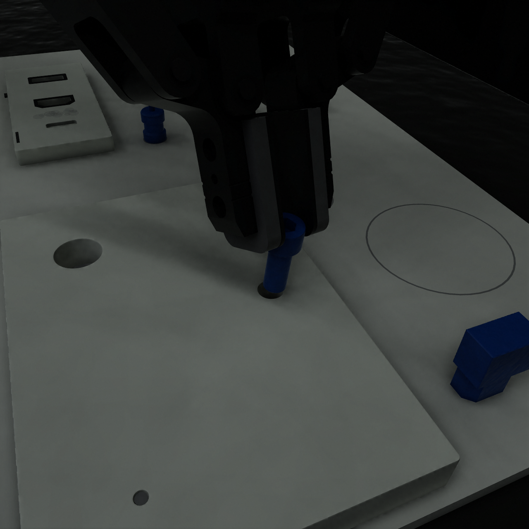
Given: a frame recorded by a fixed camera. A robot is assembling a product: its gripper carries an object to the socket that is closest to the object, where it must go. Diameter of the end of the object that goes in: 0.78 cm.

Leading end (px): (274, 285)
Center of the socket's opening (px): (270, 289)
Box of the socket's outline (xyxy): [257, 280, 283, 298]
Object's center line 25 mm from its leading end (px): (285, 229)
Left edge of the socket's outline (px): (257, 288)
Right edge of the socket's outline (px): (283, 289)
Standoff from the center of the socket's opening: 2.8 mm
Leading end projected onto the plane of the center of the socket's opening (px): (273, 291)
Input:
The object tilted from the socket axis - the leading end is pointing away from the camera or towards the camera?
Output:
Away
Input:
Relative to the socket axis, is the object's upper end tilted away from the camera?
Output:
No
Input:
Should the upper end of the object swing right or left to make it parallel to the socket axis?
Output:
Left
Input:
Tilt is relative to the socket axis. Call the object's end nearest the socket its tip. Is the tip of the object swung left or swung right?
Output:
It's swung left.
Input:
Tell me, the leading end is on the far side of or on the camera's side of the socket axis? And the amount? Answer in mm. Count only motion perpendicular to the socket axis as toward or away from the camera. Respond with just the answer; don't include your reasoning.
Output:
Camera's side, 1.1 mm
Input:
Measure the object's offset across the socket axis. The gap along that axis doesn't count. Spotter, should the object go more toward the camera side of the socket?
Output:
No
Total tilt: 6.1°
